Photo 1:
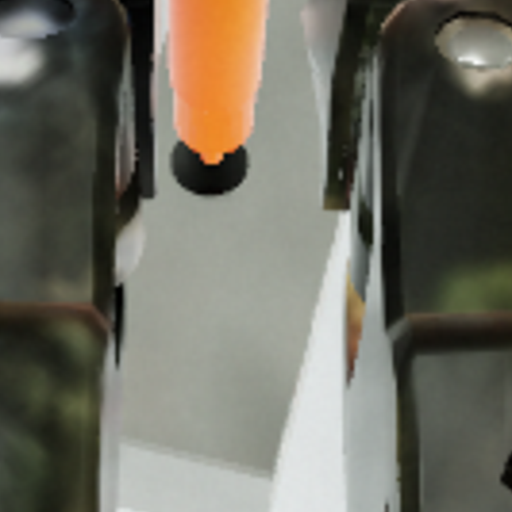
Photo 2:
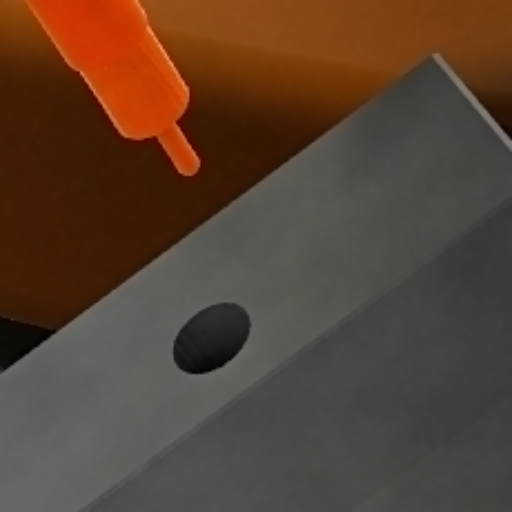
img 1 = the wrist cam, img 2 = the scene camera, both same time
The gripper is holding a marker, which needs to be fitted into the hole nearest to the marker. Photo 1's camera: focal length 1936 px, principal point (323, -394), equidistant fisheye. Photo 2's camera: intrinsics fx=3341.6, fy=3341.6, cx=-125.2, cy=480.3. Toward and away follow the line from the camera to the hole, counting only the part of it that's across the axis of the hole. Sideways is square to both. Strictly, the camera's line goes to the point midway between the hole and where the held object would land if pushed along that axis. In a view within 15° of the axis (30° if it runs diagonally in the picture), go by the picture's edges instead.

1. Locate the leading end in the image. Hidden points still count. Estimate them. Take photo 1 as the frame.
(212, 158)

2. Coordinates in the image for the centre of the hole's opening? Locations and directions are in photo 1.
(209, 162)

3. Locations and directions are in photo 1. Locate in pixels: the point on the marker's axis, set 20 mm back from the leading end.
(215, 73)

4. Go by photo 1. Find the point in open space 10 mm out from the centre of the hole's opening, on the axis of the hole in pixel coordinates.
(211, 120)

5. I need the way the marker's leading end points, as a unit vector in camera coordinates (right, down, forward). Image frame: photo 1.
[-0.06, 0.66, 0.75]

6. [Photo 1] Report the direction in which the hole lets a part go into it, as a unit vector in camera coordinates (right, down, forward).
[-0.07, 0.71, 0.70]

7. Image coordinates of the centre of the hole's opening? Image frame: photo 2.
(211, 338)

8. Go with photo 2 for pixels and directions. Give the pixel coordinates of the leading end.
(193, 172)

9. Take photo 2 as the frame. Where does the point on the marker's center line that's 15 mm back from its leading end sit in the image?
(129, 72)

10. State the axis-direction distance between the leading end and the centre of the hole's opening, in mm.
18

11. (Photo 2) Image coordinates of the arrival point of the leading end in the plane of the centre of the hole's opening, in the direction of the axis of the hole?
(273, 275)

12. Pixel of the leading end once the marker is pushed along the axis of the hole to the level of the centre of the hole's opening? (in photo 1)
(208, 232)

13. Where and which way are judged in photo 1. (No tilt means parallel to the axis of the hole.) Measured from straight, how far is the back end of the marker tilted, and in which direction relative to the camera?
4°, toward the camera

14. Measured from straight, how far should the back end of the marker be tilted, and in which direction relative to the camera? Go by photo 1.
4°, away from the camera

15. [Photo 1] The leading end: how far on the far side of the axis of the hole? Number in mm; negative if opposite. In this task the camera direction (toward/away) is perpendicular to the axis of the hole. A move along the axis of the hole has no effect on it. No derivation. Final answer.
-9

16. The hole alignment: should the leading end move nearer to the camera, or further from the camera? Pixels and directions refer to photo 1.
further

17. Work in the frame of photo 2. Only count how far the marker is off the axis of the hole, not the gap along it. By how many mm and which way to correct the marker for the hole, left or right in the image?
9 mm left

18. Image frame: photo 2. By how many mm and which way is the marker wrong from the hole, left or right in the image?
9 mm right
